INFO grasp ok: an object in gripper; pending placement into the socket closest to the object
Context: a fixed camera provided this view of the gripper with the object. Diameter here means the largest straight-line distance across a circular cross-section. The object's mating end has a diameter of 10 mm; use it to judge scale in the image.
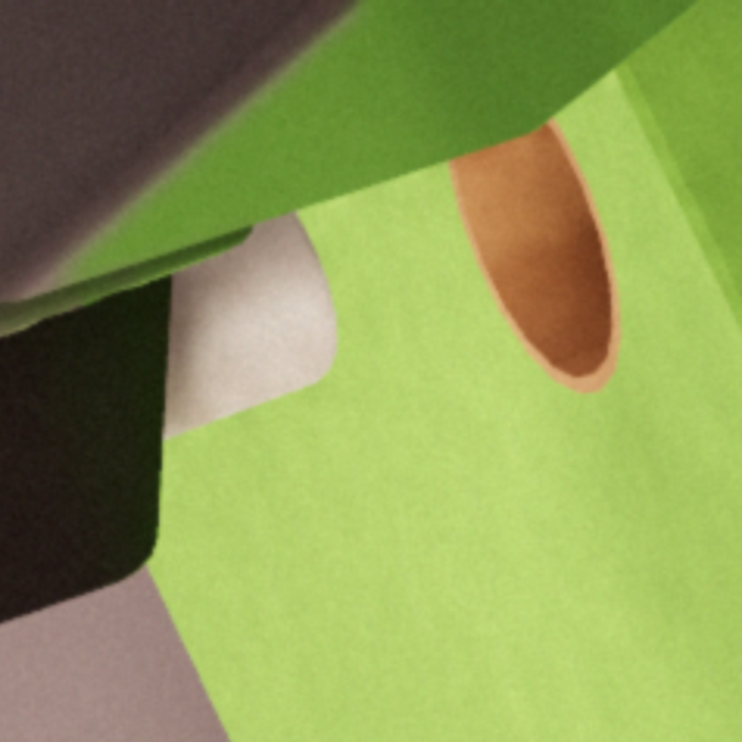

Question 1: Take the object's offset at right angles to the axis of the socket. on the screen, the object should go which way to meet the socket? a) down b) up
a
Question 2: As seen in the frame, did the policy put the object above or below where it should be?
Above
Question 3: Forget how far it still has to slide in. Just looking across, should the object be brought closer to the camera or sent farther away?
farther away
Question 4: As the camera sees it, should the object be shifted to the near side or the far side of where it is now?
the far side
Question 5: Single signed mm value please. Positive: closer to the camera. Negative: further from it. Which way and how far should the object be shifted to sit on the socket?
-2
